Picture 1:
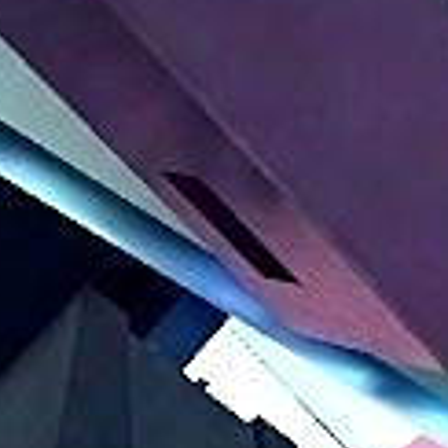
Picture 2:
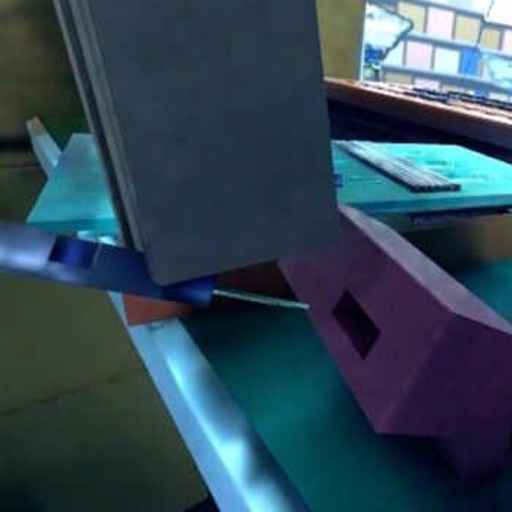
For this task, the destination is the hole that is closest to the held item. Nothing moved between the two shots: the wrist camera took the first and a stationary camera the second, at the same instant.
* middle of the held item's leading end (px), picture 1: (156, 345)
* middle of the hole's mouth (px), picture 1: (231, 228)
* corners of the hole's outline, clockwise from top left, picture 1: (158, 169), (199, 177), (303, 286), (261, 276)
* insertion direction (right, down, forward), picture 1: [0.55, -0.81, 0.20]
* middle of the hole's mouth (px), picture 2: (354, 321)
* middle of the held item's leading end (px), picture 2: (290, 305)
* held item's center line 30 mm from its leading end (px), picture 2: (45, 256)
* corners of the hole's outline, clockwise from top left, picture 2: (346, 288), (381, 332), (363, 361), (331, 313)
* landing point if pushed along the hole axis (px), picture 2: (354, 323)
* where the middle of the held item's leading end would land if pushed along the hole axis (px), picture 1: (232, 230)
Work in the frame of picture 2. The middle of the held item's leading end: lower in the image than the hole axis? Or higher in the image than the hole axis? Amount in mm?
0 mm
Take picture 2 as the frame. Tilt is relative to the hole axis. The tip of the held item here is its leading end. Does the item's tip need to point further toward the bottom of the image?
Yes
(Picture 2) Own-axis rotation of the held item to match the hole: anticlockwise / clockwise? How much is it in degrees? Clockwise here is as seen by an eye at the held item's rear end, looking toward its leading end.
clockwise, 26.9 deg
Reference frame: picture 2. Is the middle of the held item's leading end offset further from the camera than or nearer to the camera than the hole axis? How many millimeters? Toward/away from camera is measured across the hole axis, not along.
0 mm
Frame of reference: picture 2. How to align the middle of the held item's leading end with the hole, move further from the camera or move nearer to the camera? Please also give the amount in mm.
0 mm
